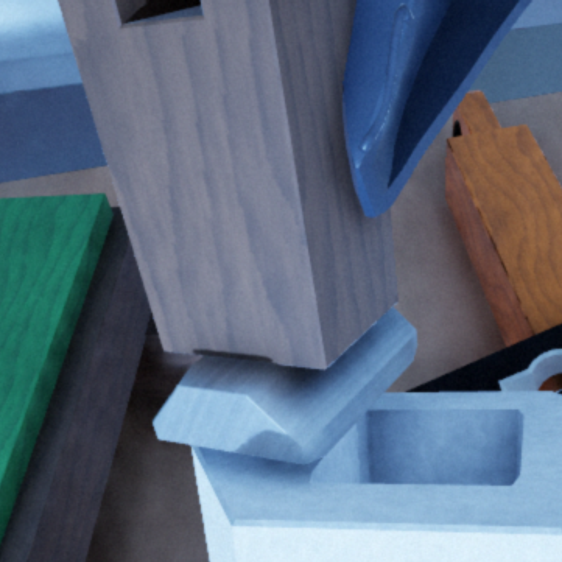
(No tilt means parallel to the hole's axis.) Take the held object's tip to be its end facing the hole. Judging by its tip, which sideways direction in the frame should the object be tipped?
Left
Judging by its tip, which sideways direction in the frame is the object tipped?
Right
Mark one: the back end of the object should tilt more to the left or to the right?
right
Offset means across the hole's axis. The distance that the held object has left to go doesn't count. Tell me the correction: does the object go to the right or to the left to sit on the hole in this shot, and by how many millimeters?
To the right, 19 millimeters
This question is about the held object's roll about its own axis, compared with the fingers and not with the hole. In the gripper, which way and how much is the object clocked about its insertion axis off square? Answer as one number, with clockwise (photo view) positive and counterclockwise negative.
13.4°
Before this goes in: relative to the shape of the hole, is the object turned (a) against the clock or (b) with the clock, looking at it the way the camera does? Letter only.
b
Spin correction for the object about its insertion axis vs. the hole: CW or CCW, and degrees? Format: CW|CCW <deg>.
CCW 16.4
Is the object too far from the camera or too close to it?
Too far from the camera, by 6 mm.
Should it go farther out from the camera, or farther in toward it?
Farther in toward the camera, 6 mm.
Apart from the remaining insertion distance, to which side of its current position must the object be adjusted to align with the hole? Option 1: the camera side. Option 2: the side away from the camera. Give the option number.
1
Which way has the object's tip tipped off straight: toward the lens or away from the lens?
Away from the lens, by 13.9°.
